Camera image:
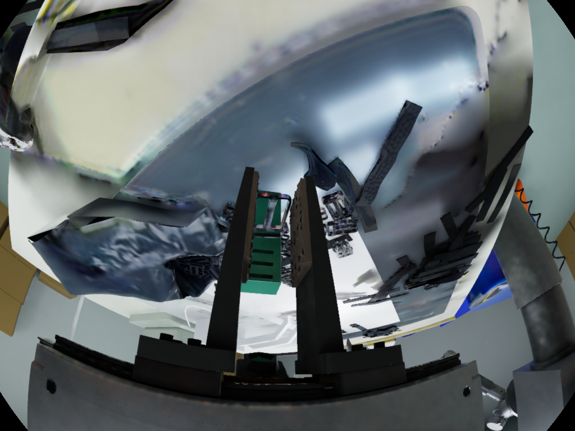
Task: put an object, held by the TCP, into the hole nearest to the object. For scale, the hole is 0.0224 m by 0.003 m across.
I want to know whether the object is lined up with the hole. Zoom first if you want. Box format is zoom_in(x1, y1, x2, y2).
zoom_in(200, 190, 310, 300)
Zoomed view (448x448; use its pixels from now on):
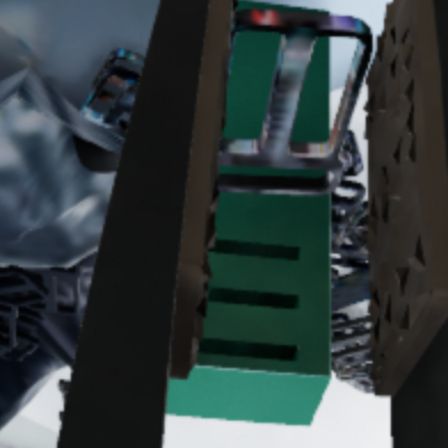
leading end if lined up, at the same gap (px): (258, 189)
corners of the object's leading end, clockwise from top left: (194, 179), (332, 184), (333, 197), (194, 192)

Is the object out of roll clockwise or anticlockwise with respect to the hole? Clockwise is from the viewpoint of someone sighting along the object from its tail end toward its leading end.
anticlockwise

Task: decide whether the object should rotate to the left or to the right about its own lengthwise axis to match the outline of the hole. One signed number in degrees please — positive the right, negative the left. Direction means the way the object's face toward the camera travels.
-5
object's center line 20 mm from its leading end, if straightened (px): (282, 103)
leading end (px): (264, 188)
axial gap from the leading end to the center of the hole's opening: 33.9 mm
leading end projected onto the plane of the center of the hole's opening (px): (242, 296)

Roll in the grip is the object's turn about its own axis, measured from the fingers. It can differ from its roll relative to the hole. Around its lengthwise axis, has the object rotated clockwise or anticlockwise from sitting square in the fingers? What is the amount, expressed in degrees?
anticlockwise, 5 degrees

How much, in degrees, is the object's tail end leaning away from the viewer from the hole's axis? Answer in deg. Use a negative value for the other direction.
1
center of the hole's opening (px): (237, 296)
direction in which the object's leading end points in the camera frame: [-0.20, 0.65, 0.73]
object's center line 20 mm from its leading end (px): (283, 101)

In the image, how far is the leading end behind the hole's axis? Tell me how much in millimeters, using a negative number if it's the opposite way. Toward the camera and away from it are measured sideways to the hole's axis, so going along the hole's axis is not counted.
0.3
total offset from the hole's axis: 0.9 mm
